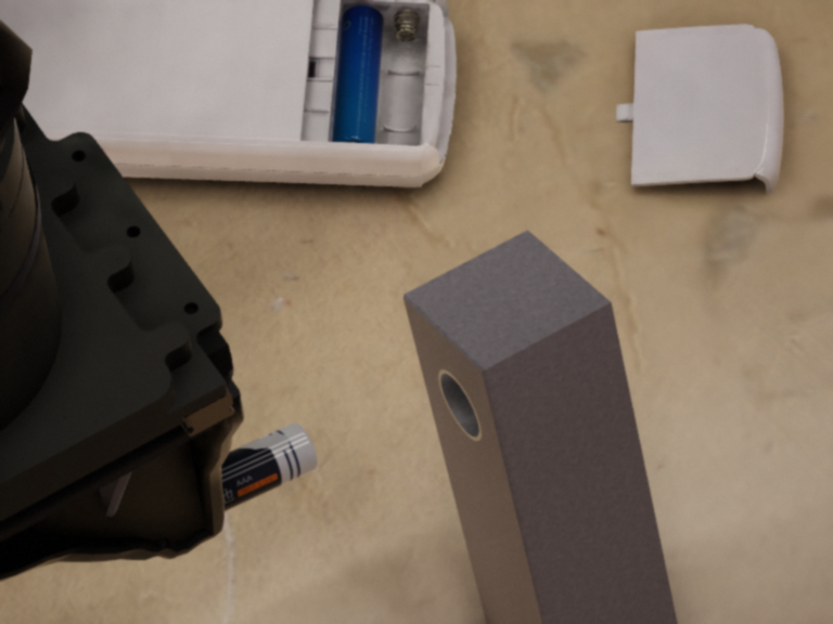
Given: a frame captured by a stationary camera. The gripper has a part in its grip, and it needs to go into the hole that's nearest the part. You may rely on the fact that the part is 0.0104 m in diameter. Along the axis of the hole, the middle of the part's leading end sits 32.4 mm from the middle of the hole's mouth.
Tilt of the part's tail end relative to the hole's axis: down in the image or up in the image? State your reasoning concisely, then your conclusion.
Leading end at (306, 445)
10 mm back along its center line: (263, 465)
If it were straight, that would be at (263, 468)
The difference has a component of 2.8 px up in the image
At about 5.0 px/mm, that's 2.8 / 5.0 = 0.6 mm
Its tail end leans asin(0.6 / 10) = 3° that way, so its leading end points down in the image
Answer: Up
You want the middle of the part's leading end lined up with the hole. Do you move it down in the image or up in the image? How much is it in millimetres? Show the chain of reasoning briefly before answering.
Leading end at (306, 445), hole at (459, 405)
Gap along the axis ≈ 32.4 mm
Pushed straight in, it lands at (442, 372)
Its miss has a component of 36.6 px up in the image
Scale that way ≈ 4.91 px/mm
Offset = 36.6 / 4.91 = 7.5 mm
Answer: Down, 7.5 mm
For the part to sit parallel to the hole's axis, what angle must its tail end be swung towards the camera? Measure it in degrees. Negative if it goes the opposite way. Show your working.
If it were straight, the part would be seen about 76° from end-on
It's seen about 72° from end-on
Its tail end leans 76 - 72 = 4° closer to the camera, so its leading end points farther from the camera
Answer: -4
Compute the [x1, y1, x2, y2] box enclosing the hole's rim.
[440, 373, 478, 437]
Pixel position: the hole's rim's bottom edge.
(476, 436)
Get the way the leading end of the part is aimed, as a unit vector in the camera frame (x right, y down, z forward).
[0.85, -0.38, 0.35]
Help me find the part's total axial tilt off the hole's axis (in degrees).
5 deg
